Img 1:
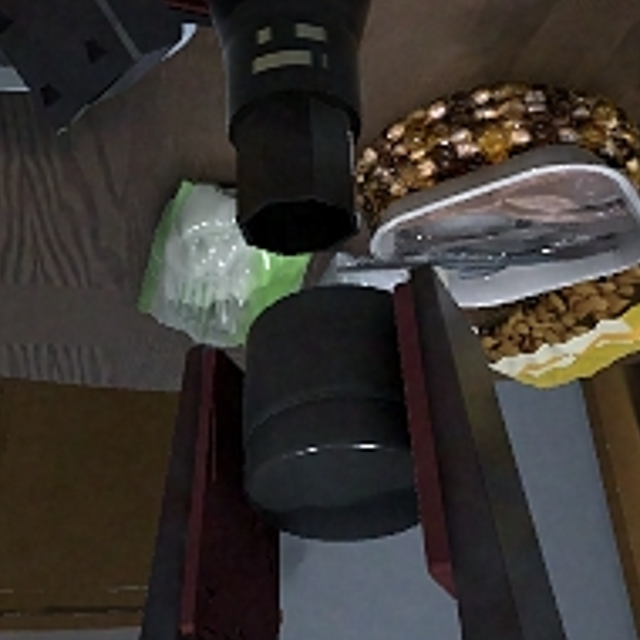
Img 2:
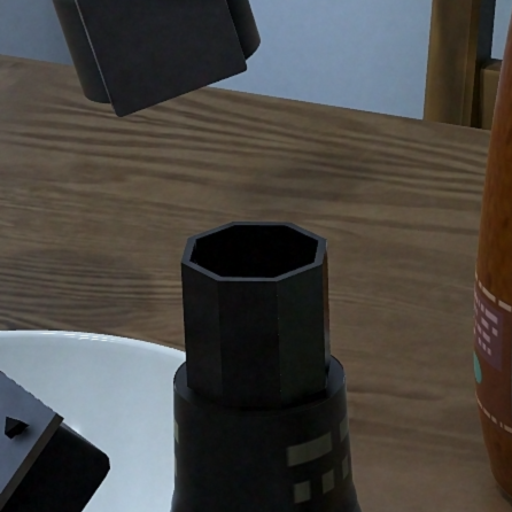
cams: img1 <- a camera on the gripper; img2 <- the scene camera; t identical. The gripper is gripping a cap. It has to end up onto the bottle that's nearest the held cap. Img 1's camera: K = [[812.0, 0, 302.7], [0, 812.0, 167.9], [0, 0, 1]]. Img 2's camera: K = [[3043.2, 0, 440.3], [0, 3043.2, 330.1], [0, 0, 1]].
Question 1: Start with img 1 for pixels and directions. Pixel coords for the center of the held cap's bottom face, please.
[339, 343]
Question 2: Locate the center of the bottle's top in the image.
[299, 228]
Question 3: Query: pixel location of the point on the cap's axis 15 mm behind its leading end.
[344, 424]
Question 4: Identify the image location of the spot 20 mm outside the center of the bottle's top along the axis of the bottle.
[303, 320]
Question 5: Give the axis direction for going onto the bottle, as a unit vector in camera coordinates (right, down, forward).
[-0.04, -0.84, 0.55]
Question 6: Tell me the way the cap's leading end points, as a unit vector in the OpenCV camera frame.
[-0.02, -0.67, 0.74]
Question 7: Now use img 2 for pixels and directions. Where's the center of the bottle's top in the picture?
[254, 250]
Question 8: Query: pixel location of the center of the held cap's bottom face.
[171, 64]
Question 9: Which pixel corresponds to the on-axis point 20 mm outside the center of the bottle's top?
[251, 142]
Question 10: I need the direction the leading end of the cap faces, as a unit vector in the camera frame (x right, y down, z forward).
[0.26, 0.88, 0.40]
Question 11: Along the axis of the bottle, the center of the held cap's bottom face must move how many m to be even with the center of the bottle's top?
0.0306 m
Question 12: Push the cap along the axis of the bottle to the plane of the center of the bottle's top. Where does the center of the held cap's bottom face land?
[179, 230]
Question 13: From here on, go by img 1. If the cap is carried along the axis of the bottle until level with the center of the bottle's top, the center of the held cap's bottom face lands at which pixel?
[328, 188]
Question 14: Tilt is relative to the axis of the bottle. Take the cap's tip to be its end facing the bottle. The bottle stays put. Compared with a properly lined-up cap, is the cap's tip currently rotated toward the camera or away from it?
The tip is rotated 15° away from the camera.
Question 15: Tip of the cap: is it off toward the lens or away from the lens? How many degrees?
Away from the lens, 15°
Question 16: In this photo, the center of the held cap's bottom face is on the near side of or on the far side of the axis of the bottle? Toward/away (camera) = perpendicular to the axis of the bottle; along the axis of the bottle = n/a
Near side
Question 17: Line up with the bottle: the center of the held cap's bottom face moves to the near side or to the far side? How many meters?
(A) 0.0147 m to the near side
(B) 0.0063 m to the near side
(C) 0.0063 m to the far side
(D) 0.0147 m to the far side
D
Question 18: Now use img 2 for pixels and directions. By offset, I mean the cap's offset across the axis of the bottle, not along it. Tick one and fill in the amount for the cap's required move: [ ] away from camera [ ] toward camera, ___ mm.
Toward camera, 9.6 mm
